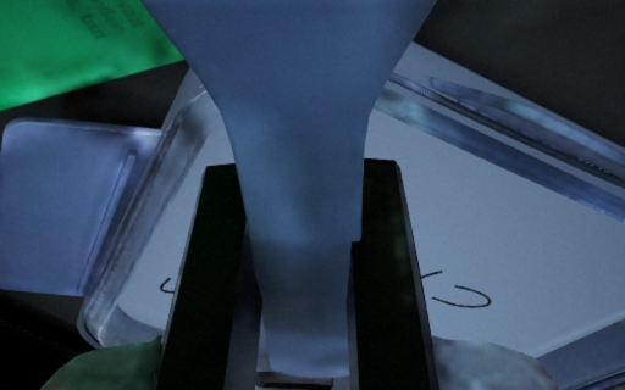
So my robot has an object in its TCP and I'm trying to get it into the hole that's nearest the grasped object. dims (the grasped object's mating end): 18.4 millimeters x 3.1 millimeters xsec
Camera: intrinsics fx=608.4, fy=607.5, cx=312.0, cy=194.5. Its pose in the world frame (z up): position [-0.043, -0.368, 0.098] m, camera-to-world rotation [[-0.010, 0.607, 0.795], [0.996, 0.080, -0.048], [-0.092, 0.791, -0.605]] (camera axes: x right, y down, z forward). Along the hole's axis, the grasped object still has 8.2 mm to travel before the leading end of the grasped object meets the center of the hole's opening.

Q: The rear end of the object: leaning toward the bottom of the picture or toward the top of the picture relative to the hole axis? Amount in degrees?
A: Up, 5°
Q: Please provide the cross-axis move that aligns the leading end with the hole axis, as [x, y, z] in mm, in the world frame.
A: [0.3, -4.6, 1.2]
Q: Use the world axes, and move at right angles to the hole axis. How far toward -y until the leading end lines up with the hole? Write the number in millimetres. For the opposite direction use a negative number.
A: 5
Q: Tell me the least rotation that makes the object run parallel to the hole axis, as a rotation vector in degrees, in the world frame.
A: [0, 5, -1]
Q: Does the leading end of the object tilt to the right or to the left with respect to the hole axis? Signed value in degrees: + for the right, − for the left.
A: 0
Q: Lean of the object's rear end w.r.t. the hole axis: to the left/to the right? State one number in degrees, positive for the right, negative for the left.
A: 0
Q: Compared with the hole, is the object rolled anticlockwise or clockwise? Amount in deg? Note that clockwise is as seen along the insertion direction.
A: Clockwise, 1°
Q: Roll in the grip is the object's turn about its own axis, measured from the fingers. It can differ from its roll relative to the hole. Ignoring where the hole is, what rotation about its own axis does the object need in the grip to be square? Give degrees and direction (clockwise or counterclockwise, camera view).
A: 4° counterclockwise
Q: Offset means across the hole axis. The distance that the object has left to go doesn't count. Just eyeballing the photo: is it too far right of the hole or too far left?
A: It's too far right.
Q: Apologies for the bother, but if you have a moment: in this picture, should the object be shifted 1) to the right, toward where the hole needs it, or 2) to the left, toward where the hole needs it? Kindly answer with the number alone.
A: 2
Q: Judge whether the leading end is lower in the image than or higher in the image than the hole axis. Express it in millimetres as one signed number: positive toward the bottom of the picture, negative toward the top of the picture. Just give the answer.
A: -1
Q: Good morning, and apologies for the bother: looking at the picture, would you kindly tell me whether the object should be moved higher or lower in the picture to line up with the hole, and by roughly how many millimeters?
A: Lower, by 1 mm
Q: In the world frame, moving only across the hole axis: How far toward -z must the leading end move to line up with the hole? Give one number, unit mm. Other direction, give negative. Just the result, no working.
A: -1
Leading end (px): [312, 372]
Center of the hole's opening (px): [294, 380]
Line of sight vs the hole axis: 7°
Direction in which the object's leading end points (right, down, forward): [0.02, 0.47, 0.88]
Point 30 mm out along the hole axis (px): [288, 362]
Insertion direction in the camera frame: [0.01, 0.40, 0.92]
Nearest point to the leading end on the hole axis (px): [292, 376]
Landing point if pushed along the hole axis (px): [313, 376]
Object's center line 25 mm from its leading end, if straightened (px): [311, 355]
